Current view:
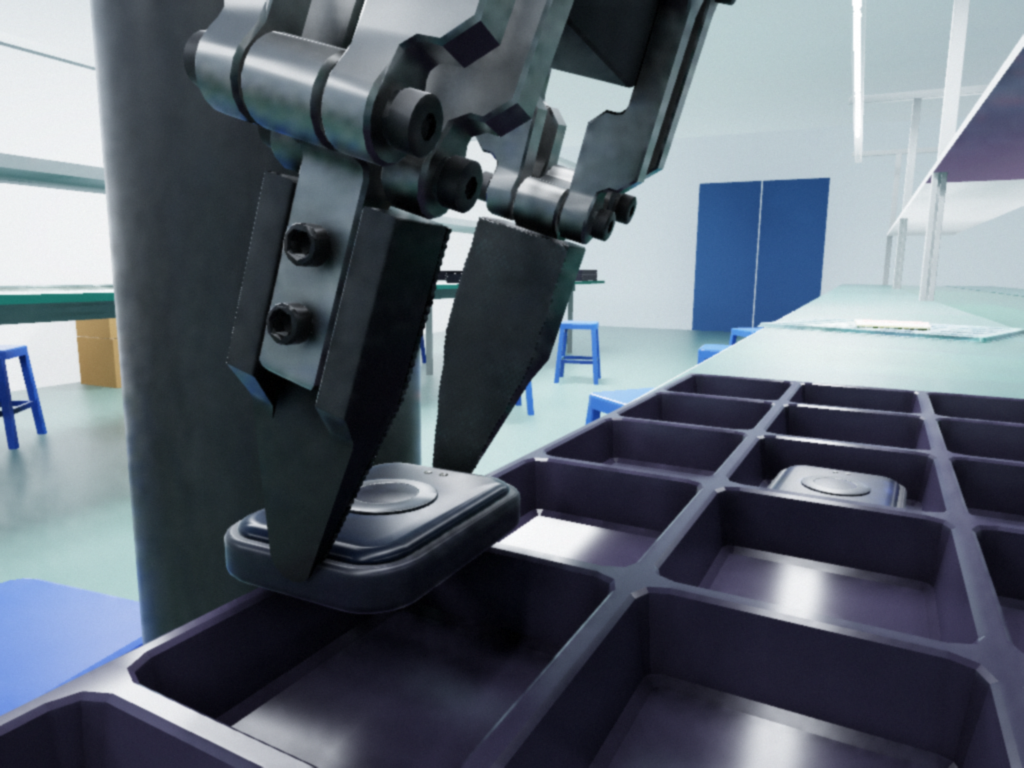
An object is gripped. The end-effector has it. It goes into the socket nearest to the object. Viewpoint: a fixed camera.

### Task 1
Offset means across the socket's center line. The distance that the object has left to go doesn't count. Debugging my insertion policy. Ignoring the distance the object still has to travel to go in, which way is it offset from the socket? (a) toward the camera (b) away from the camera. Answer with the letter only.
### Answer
b

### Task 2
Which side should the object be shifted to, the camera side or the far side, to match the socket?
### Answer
The camera side, 14.9 mm.

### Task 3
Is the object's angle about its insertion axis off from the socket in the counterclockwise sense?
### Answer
Yes.

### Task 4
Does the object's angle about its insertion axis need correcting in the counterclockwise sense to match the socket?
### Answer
No.
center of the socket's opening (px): [402, 617]
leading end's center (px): [386, 545]
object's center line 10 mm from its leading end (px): [385, 495]
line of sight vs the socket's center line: 62 degrees
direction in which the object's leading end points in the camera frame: [-0.01, 0.99, 0.16]
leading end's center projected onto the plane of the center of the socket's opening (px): [387, 581]
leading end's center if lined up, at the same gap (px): [402, 578]
